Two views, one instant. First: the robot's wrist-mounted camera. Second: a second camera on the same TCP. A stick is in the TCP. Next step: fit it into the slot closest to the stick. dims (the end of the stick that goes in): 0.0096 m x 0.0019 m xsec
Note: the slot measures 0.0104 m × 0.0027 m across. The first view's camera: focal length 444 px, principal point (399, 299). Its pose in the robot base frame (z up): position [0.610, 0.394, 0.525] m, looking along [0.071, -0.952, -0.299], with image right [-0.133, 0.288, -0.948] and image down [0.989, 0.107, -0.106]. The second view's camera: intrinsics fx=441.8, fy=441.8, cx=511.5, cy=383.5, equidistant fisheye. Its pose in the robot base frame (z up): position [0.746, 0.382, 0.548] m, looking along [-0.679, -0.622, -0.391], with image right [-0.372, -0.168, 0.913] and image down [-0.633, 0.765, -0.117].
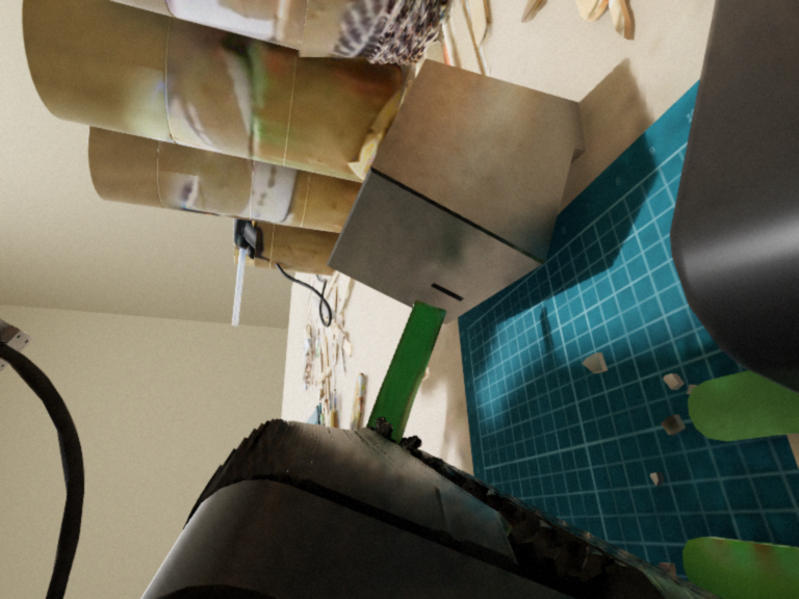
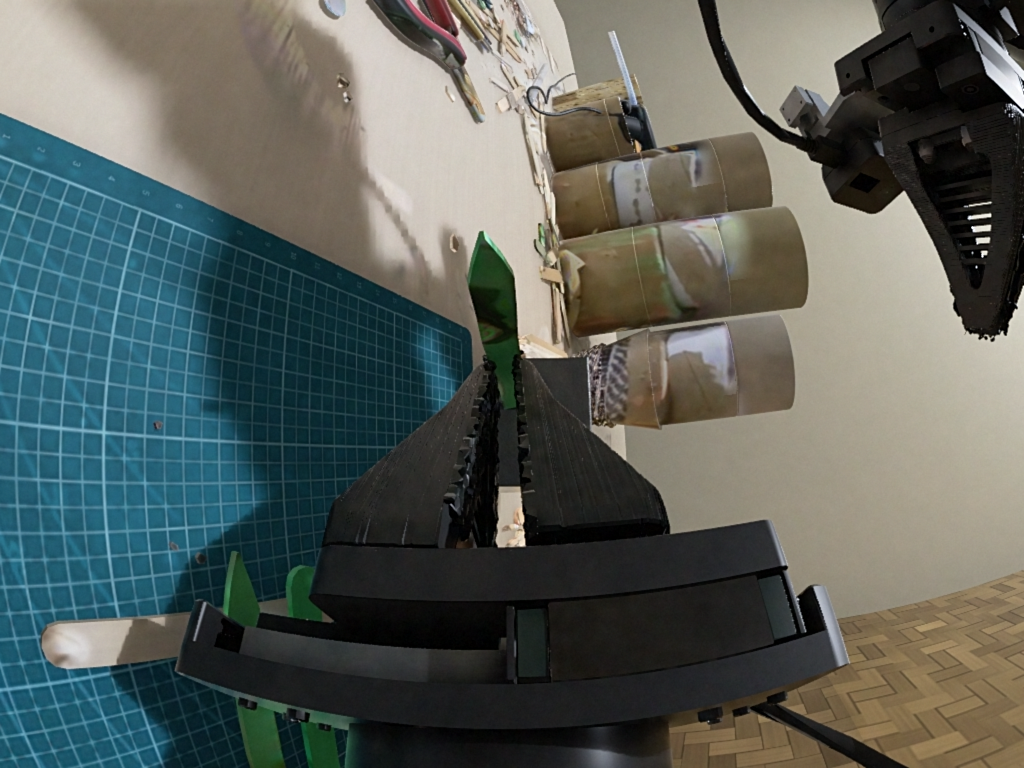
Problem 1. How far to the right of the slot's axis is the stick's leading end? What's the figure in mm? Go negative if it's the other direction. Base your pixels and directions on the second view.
4

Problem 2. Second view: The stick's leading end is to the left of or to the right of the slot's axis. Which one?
Right

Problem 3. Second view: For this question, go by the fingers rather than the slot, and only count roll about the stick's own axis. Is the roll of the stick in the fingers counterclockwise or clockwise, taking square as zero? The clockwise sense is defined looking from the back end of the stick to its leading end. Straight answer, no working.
Counterclockwise

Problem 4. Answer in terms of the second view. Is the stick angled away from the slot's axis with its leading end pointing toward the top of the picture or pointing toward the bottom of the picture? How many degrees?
Down, 1 degree

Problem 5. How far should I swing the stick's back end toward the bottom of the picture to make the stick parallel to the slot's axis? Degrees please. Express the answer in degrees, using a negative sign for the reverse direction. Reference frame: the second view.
1

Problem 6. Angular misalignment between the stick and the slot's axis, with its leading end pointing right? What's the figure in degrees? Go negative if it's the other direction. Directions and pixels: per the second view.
0

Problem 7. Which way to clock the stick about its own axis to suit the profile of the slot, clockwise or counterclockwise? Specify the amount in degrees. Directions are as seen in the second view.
Clockwise, 11 degrees

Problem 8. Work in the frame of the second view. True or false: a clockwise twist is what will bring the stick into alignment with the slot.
True
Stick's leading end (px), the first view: (431, 305)
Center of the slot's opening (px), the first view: (447, 292)
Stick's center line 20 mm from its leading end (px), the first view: (407, 369)
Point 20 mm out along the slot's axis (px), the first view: (425, 353)
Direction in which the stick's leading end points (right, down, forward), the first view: [0.35, -0.85, 0.40]
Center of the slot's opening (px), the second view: (507, 406)
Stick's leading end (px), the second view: (515, 405)
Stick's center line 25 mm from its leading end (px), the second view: (511, 387)
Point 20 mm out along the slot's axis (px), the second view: (503, 393)
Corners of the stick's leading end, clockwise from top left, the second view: (503, 405), (525, 400), (526, 405), (504, 409)
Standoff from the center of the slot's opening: 7 mm
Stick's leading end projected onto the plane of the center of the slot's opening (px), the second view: (515, 409)
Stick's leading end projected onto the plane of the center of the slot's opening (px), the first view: (438, 285)
